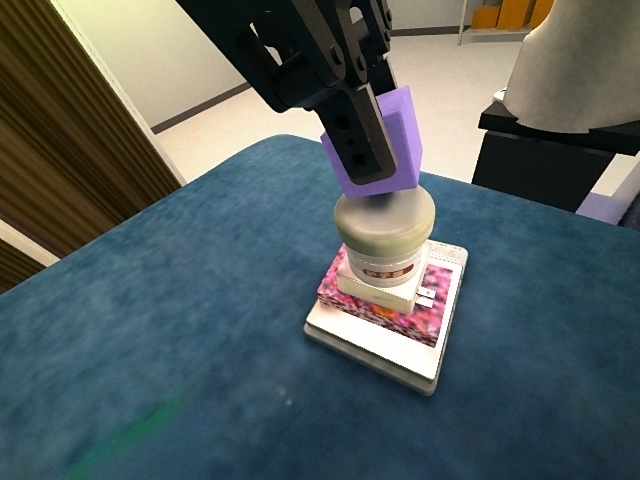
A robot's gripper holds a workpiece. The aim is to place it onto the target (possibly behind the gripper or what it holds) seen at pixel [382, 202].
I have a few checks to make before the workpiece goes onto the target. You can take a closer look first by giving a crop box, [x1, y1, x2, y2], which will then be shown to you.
[300, 110, 480, 290]
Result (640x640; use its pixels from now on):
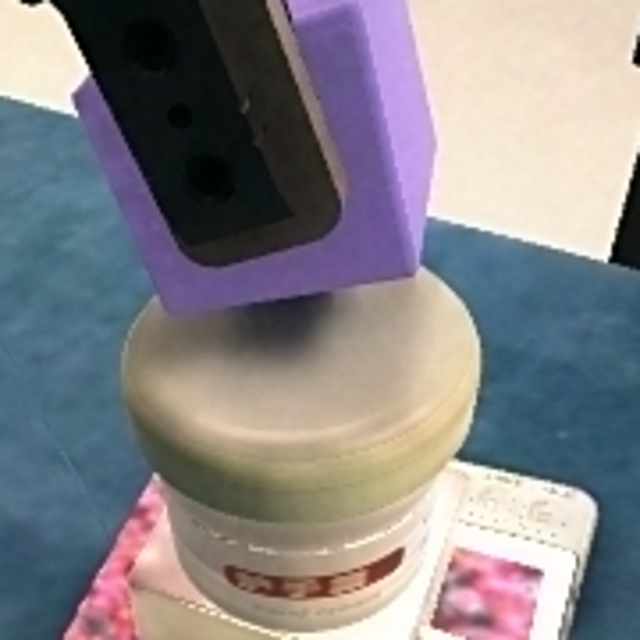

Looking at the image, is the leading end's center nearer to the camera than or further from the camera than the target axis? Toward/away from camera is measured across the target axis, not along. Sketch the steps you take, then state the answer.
Leading end at (304, 231), target at (291, 327)
Gap along the axis ≈ 10.5 mm
Pushed straight on, it lands at (305, 287)
Its miss has a component of 39.3 px further from the camera
Scale that way ≈ 4.03 px/mm
Offset = 39.3 / 4.03 = 9.8 mm
So: further

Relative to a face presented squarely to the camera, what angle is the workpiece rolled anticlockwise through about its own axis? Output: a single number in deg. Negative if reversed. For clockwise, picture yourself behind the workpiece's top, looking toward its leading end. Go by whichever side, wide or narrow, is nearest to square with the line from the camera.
-17

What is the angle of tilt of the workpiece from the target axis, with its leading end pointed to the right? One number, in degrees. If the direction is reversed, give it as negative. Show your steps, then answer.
Leading end at (304, 231)
10 mm back along its center line: (287, 172)
If it were straight, that would be at (304, 173)
The difference has a component of 16.7 px to the left
At about 7.09 px/mm, that's 16.7 / 7.09 = 2.4 mm
Its top leans asin(2.4 / 10) = 14° that way, so its leading end points to the right
So: 14

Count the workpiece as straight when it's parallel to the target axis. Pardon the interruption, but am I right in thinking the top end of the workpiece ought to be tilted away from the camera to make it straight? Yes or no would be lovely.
No

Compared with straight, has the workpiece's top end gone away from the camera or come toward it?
Away
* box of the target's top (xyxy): [135, 234, 462, 442]
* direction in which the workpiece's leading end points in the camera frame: [0.40, 0.73, 0.56]
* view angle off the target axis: 50 degrees
